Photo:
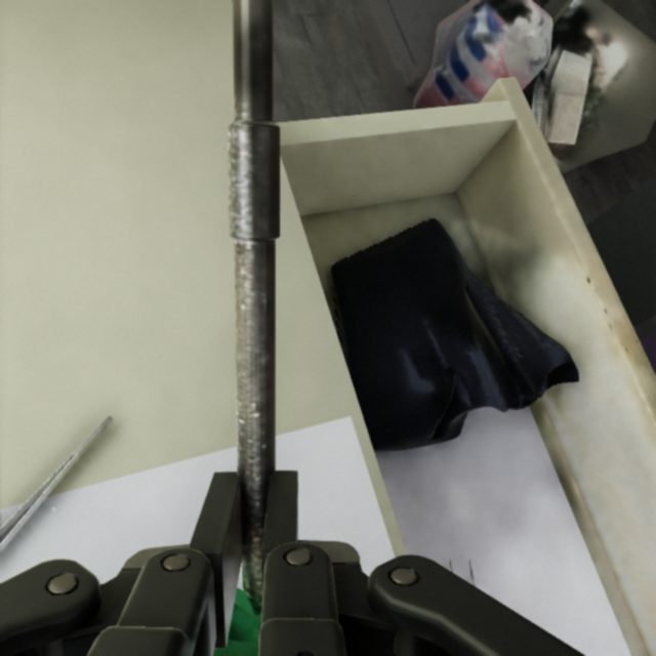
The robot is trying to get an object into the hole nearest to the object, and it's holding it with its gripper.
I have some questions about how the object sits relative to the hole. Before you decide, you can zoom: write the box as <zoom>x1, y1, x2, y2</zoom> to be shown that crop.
<zoom>110, 426, 340, 656</zoom>
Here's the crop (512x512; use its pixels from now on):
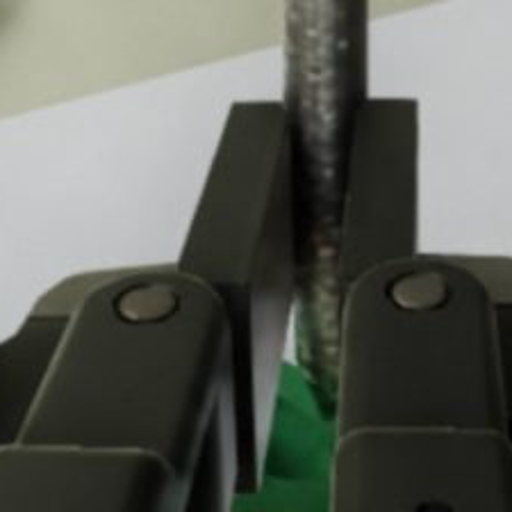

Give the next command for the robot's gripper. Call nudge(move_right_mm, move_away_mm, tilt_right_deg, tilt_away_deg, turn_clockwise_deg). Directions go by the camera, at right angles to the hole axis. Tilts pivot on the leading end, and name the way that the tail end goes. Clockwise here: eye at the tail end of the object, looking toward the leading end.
nudge(-5.0, -6.2, 24, 10, 0)

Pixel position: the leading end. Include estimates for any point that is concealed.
(328, 418)

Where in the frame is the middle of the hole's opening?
(270, 432)

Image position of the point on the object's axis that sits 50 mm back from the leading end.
(325, 11)

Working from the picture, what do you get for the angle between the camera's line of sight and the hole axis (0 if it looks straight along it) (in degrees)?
58.0 degrees

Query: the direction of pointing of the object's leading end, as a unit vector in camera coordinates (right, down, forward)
[-0.02, 0.97, 0.22]

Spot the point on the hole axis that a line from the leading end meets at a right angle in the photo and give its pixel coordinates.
(275, 424)

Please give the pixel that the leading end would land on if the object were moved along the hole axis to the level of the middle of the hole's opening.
(323, 426)
